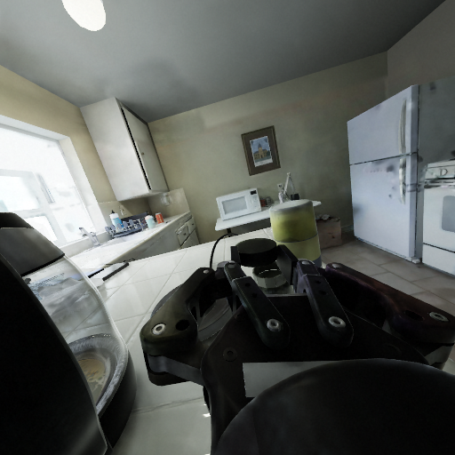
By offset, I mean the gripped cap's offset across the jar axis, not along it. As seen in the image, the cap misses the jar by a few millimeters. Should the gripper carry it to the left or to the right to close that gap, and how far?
To the right, 10.8 mm

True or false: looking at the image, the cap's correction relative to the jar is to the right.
True

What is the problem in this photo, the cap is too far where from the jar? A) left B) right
A

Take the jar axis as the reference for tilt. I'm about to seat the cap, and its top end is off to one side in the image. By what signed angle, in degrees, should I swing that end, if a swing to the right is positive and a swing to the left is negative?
-5°

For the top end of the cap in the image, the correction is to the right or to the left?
left

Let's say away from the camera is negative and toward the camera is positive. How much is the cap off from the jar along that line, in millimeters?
+7.9 mm

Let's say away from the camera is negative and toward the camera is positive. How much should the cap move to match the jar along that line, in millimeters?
-7.9 mm
